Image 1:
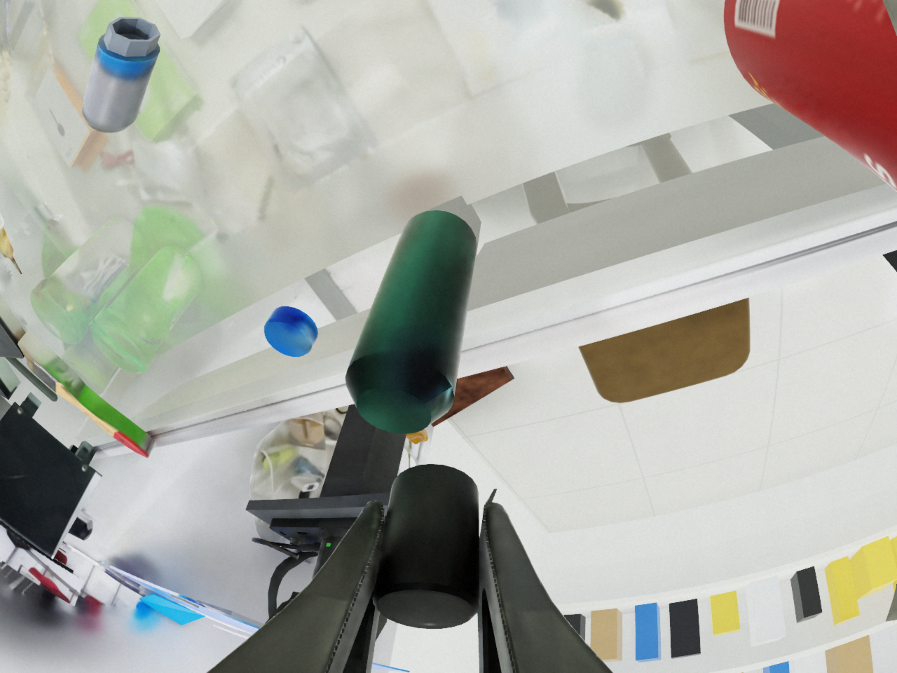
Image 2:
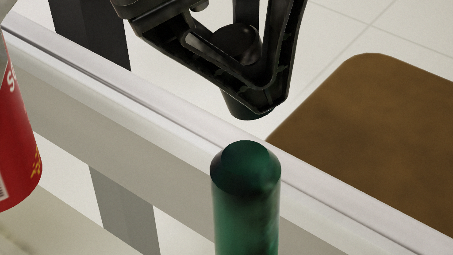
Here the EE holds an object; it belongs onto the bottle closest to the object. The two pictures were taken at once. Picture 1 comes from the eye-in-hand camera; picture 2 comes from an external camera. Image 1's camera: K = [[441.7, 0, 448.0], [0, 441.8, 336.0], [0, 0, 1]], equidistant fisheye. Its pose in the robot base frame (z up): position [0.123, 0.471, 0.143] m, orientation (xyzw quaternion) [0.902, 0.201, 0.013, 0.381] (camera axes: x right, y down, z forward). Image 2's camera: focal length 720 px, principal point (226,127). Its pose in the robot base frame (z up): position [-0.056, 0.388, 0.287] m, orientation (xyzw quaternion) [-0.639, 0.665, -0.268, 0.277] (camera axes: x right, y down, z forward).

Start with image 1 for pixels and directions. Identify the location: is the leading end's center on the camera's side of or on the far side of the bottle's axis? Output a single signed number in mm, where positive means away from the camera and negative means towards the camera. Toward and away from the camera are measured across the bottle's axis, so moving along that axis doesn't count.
+7
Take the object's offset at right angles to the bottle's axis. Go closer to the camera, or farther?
Closer.
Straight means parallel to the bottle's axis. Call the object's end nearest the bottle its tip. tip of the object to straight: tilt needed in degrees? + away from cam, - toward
-15°
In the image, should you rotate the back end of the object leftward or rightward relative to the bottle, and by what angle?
Leftward, 2°
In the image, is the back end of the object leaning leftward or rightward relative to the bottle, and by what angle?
Rightward, 2°
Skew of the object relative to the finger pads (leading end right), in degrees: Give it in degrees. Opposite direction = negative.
0
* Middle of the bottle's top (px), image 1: (393,412)
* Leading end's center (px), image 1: (434,493)
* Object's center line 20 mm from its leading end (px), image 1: (429,563)
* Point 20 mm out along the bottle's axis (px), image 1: (375,484)
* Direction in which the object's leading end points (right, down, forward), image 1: [0.04, -0.49, 0.87]
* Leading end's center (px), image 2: (253,100)
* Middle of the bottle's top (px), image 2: (245,157)
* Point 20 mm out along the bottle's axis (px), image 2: (244,120)
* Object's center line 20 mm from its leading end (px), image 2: (239,63)
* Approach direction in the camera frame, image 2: [0.03, 0.71, 0.70]
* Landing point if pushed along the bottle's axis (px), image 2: (253,129)
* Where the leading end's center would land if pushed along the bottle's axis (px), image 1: (443,439)
